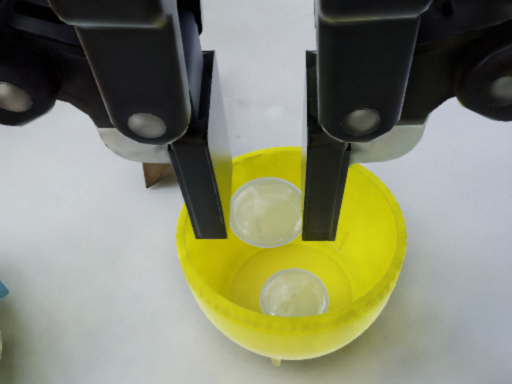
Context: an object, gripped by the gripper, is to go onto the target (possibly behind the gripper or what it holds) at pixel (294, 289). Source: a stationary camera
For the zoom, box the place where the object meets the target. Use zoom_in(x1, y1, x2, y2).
zoom_in(150, 120, 390, 360)
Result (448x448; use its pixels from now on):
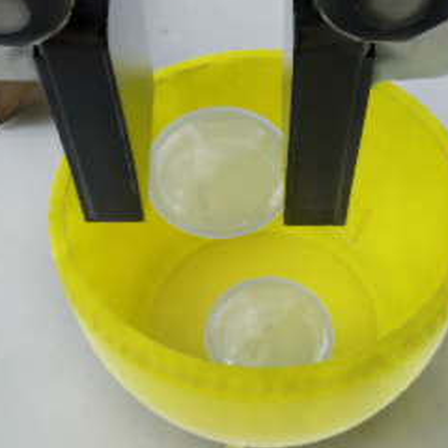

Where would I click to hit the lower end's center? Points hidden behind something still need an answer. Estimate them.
(221, 184)

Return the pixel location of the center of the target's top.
(268, 316)

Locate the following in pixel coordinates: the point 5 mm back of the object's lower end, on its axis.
(220, 156)

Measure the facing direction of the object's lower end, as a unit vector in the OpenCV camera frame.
[0.05, 0.72, 0.70]

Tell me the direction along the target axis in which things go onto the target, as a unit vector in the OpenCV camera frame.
[0.05, 0.68, 0.73]

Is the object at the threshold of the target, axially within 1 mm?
No

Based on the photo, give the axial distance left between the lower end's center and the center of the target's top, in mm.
33.8 mm

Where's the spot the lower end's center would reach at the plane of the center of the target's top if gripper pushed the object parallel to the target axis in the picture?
(229, 328)

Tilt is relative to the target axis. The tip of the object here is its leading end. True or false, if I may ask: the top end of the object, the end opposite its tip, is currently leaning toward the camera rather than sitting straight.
False

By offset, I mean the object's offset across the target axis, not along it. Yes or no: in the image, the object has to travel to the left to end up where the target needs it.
No

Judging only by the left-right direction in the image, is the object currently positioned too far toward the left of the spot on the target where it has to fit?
Yes

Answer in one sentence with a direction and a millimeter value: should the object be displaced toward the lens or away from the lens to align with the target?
It should be displaced 1.9 mm away from the lens.

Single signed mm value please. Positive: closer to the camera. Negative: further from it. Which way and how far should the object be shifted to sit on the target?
-1.9
